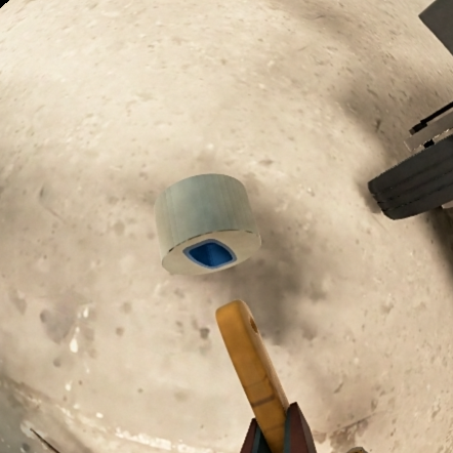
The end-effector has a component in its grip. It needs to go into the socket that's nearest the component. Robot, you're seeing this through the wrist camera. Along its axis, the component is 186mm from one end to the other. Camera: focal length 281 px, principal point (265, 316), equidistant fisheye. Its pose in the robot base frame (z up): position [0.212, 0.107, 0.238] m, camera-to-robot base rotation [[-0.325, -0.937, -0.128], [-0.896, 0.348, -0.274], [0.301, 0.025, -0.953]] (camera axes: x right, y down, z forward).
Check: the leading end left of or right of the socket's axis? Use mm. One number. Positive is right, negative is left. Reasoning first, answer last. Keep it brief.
Leading end at (230, 305), socket at (212, 255)
Gap along the axis ≈ 33.7 mm
Pushed straight in, it lands at (217, 253)
Its miss has a component of 5.6 px right
Scale that way ≈ 1.61 px/mm
Offset = 5.6 / 1.61 = 3.5 mm
So: 3.5

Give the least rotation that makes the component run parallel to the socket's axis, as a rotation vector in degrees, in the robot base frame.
[-2, -9, -5]

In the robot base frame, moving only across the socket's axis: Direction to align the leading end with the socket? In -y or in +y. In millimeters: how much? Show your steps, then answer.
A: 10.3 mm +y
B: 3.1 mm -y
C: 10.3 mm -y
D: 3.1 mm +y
Move right ≈ -3.4 mm, along [-0.09, -0.98, 0.17]
Move away from the camera ≈ 1.7 mm, along [-0.24, -0.14, -0.96]
y: -3.4 × -0.98 + 1.7 × -0.14 = 3.1 mm
So: D

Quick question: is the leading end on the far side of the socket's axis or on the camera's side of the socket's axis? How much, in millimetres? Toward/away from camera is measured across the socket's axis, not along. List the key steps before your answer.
Leading end at (230, 305), socket at (212, 255)
Gap along the axis ≈ 33.7 mm
Pushed straight in, it lands at (217, 253)
Its miss has a component of 1.0 px towards the camera
Scale that way ≈ 0.6 px/mm
Offset = 1.0 / 0.6 = 1.7 mm
So: 1.7 mm to the camera's side

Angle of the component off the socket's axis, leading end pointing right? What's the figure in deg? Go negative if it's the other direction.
-6

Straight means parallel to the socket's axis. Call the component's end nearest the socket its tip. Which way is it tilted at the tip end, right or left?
left

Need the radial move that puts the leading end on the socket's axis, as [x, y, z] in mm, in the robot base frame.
[-0.1, 3.1, -2.2]

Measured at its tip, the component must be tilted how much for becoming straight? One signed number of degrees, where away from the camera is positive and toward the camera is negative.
-8°

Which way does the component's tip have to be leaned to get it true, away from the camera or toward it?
Toward

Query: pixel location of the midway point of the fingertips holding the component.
(281, 427)

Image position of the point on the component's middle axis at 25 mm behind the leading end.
(245, 344)

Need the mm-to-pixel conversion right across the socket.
1.6

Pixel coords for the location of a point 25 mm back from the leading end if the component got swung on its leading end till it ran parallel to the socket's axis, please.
(241, 346)

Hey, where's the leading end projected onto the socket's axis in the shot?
(225, 307)

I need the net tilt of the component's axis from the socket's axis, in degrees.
10
